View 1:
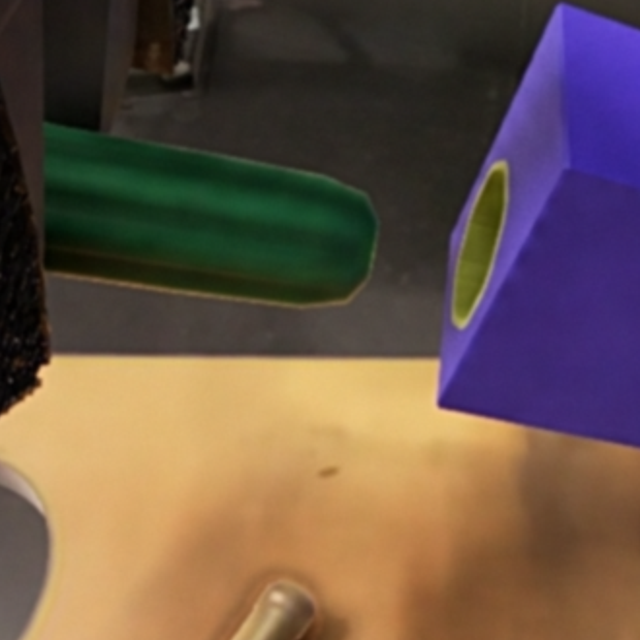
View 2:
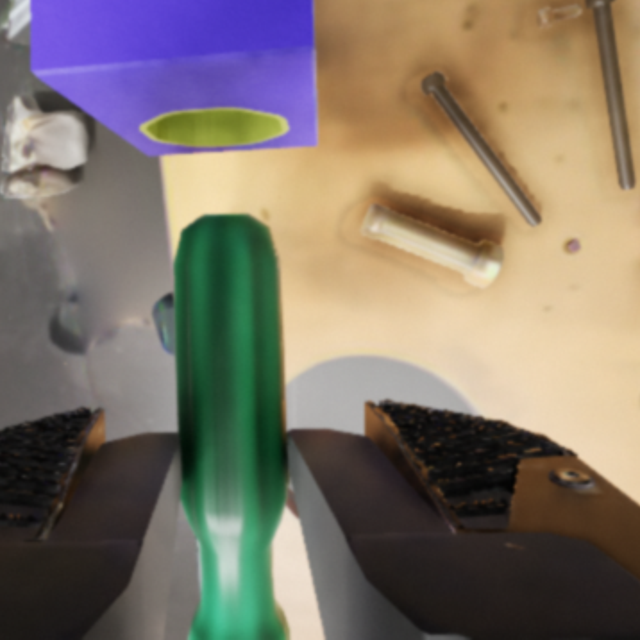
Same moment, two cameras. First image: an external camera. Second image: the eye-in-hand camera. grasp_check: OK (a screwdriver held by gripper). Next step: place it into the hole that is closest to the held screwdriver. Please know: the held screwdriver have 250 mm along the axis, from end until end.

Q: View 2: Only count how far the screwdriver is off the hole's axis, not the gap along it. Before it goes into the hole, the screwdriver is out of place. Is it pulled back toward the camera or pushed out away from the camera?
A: Pushed out
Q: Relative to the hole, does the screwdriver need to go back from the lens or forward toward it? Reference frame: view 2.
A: Forward toward the lens, 7.3 mm.
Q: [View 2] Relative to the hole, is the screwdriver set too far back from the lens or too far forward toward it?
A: Too far back from the lens, 7.3 mm.
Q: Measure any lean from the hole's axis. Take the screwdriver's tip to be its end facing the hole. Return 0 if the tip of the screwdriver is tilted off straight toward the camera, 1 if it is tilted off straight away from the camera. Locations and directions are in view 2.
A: 0
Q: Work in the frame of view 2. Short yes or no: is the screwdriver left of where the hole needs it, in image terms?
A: No
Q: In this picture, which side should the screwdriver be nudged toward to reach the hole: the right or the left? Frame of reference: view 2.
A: It should be nudged toward the left.
